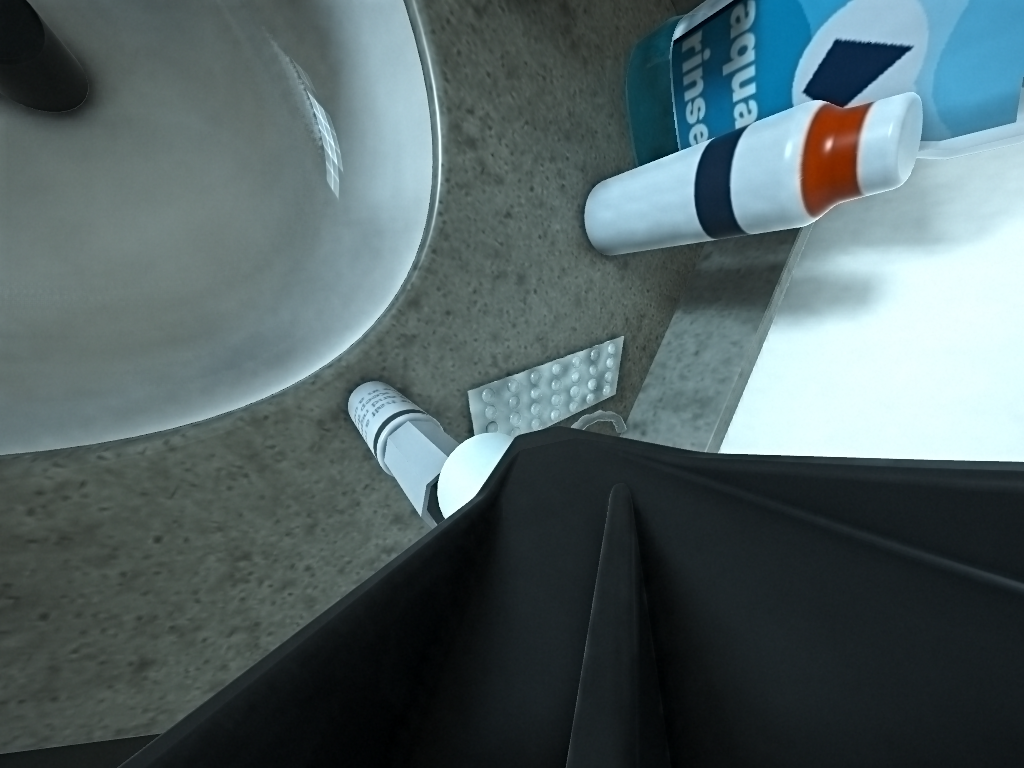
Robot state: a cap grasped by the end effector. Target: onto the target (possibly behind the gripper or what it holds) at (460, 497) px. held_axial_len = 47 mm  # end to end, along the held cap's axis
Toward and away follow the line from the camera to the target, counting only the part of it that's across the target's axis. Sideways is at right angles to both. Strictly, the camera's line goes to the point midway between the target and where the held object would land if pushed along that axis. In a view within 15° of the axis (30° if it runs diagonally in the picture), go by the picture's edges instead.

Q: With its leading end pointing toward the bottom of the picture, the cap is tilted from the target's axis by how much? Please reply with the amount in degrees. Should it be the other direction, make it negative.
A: 1
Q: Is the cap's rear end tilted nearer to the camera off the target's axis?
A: yes
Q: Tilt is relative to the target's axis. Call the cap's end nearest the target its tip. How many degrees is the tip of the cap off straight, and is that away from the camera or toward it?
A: 6°, away from the camera
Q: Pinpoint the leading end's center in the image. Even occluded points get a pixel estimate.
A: (484, 480)
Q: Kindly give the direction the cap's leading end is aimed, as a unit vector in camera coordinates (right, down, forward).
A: [-0.49, -0.10, 0.86]
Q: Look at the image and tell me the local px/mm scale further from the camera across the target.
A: 2.7
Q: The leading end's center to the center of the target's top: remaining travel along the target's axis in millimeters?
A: 4 mm
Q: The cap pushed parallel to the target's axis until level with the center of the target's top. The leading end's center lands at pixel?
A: (478, 475)
